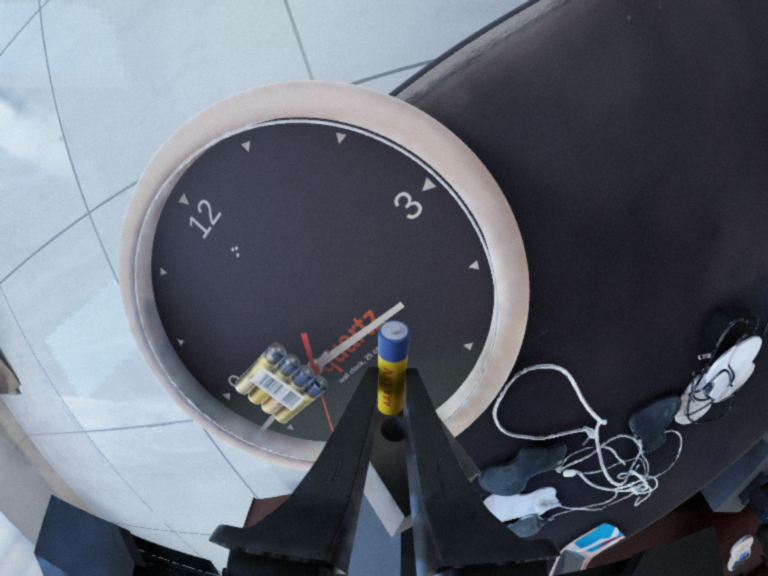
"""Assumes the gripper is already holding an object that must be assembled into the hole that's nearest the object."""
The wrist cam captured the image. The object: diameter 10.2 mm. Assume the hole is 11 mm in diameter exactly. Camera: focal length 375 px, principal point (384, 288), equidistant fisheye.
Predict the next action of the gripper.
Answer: Tilt the object's back end 4° right and 3° towards the camera, pivoting on its leading end. Move the object 3.8 mm right and 9.0 mm towards the camera. Then guide it straight in.

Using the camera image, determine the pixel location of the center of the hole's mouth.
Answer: (394, 429)

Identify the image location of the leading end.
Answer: (390, 405)

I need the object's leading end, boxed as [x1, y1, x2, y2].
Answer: [377, 395, 402, 416]

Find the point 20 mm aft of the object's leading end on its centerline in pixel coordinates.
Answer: (391, 375)

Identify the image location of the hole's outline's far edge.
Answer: (397, 417)

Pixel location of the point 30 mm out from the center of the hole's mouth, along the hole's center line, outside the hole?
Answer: (404, 390)

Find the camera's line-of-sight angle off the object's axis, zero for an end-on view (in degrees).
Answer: 34

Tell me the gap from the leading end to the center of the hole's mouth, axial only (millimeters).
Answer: 2.7

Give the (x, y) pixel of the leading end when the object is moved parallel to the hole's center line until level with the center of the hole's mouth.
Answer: (389, 408)

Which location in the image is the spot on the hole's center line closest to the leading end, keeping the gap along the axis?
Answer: (395, 426)
